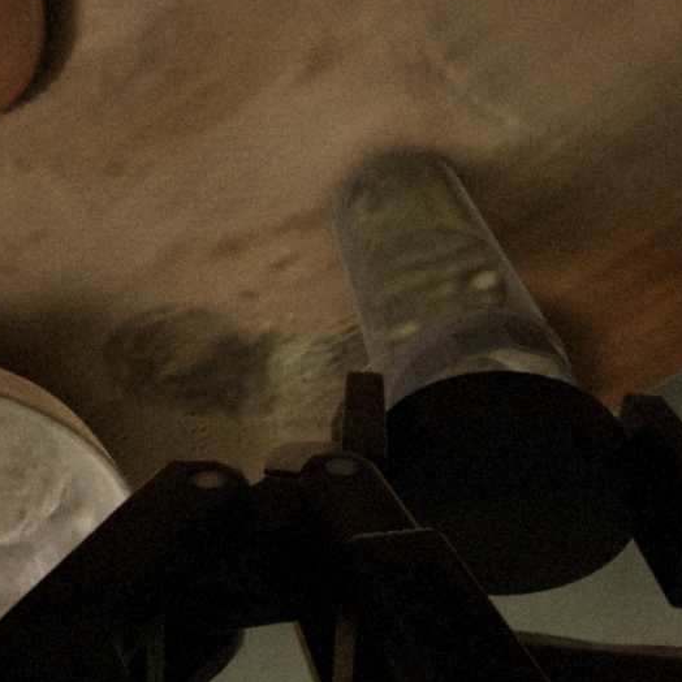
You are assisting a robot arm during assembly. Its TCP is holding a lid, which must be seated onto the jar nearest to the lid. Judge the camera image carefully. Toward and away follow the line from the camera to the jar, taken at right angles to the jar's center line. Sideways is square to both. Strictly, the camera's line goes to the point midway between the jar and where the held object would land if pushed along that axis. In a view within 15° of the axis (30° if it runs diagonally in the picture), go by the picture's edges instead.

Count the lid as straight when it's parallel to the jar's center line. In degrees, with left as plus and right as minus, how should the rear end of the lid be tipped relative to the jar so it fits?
-13°
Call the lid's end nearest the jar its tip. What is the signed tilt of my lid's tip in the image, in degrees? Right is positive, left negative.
13°
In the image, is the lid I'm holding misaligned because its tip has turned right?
Yes
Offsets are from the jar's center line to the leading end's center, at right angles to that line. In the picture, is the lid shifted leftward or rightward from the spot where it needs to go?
It's shifted leftward.
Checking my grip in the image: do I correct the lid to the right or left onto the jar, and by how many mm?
Right, 3 mm
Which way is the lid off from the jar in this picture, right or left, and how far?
Left, 3 mm
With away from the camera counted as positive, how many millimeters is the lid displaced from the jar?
-17 mm
